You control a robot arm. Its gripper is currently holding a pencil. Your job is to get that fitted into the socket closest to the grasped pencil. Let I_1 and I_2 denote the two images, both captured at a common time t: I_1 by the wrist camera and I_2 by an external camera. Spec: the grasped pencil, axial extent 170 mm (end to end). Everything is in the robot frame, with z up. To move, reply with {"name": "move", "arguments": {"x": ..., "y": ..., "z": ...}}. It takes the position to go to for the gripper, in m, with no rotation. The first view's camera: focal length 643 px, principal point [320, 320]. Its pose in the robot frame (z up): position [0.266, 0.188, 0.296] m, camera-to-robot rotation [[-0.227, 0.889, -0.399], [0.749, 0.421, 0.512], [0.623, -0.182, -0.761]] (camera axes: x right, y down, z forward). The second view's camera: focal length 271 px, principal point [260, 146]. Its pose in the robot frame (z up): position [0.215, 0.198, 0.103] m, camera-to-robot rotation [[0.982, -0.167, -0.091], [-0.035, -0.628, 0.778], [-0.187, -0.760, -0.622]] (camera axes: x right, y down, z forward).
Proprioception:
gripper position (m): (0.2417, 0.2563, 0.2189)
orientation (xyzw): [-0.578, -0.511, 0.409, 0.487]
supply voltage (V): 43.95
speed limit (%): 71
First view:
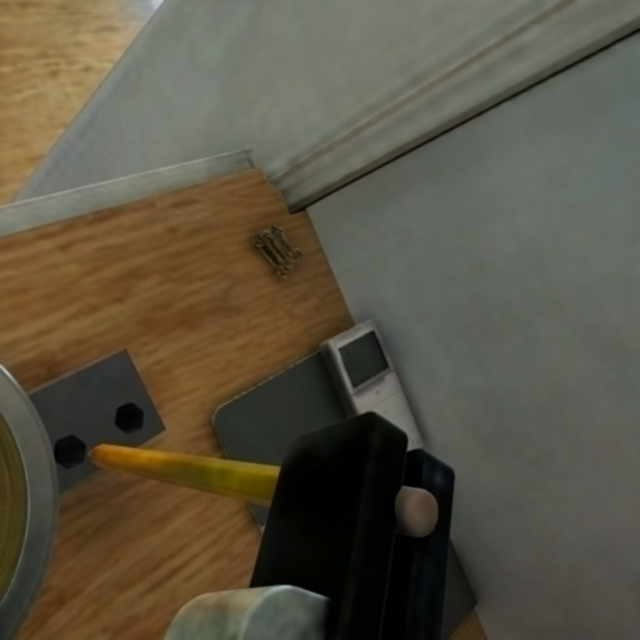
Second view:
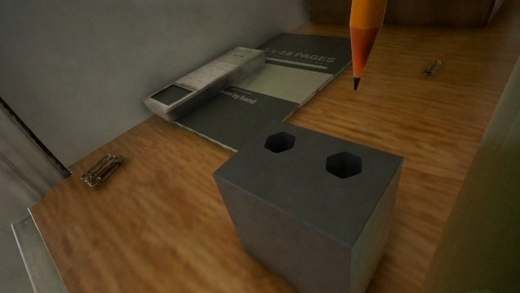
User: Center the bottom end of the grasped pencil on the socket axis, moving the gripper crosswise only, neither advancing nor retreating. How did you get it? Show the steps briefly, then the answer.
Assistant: Now at (0.2417, 0.2563, 0.2189)
Move by (-0.0021, 0.0027, 0.0000)
x: 0.2417 - 0.0021 = 0.2396
y: 0.2563 + 0.0027 = 0.2590
z: 0.2189 + 0.0000 = 0.2189
=> {"name": "move", "arguments": {"x": 0.2396, "y": 0.2590, "z": 0.2189}}
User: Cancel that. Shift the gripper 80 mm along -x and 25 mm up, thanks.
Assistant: {"name": "move", "arguments": {"x": 0.1617, "y": 0.2563, "z": 0.2439}}
